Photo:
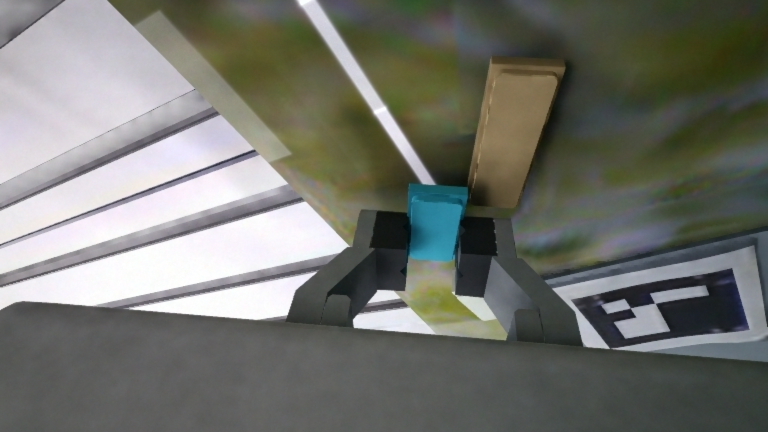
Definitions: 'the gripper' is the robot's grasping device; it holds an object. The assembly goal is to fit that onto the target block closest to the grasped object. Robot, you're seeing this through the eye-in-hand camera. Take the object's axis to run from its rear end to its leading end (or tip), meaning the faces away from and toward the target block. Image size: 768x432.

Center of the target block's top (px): (507, 151)
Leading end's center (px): (434, 220)
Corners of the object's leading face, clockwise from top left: (409, 182), (468, 186), (455, 251), (406, 247)
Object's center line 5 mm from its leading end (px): (433, 233)
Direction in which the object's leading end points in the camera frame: [0.10, -0.80, 0.60]
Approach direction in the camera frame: [0.12, -0.79, 0.60]
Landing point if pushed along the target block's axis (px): (435, 209)
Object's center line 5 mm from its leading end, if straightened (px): (433, 233)
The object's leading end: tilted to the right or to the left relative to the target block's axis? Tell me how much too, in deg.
0.5° left
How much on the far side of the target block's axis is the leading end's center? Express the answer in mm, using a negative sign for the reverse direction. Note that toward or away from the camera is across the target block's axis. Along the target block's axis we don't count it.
23.4
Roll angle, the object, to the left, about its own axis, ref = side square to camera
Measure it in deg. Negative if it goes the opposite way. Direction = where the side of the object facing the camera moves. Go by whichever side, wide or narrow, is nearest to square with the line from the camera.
-2.4
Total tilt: 0.8°
